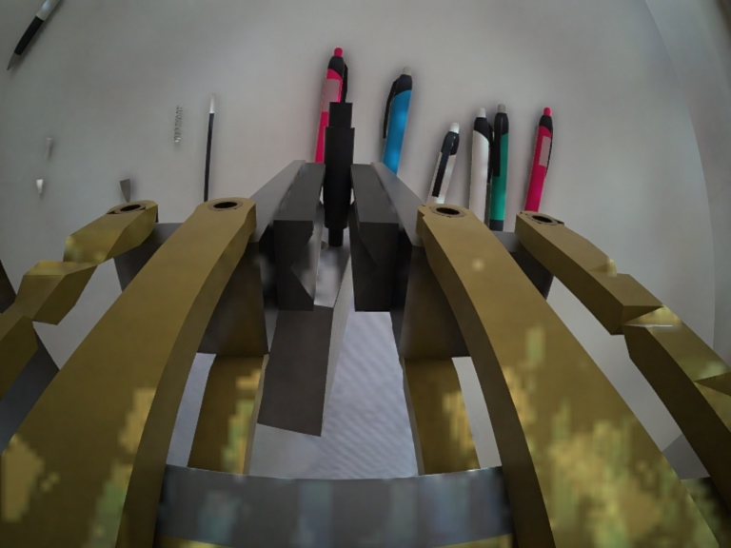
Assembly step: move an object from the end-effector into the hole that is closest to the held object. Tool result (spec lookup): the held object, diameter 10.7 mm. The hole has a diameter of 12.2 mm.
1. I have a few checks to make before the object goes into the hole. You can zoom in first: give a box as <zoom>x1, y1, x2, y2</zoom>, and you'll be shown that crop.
<zoom>270, 140, 420, 290</zoom>
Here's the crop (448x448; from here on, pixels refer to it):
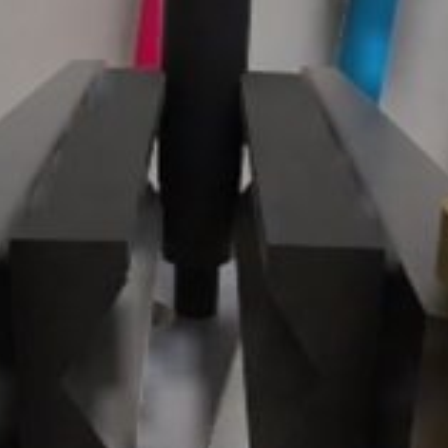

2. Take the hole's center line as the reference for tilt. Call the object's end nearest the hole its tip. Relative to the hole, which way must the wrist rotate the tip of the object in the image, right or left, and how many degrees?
Left, 5 degrees

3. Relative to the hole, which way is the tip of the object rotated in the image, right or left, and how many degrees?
Right, 5 degrees

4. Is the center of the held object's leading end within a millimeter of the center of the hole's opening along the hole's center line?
yes
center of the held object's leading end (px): (195, 310)

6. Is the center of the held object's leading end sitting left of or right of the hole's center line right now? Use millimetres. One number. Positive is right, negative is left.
9

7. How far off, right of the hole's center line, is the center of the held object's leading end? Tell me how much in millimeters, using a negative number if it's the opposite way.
9
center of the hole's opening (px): (126, 310)
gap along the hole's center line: 1 mm
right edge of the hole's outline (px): (173, 315)
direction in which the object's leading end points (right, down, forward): [-0.06, 0.89, 0.44]

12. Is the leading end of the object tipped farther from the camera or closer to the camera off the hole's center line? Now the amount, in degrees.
0°
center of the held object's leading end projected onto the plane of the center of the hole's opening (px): (195, 316)
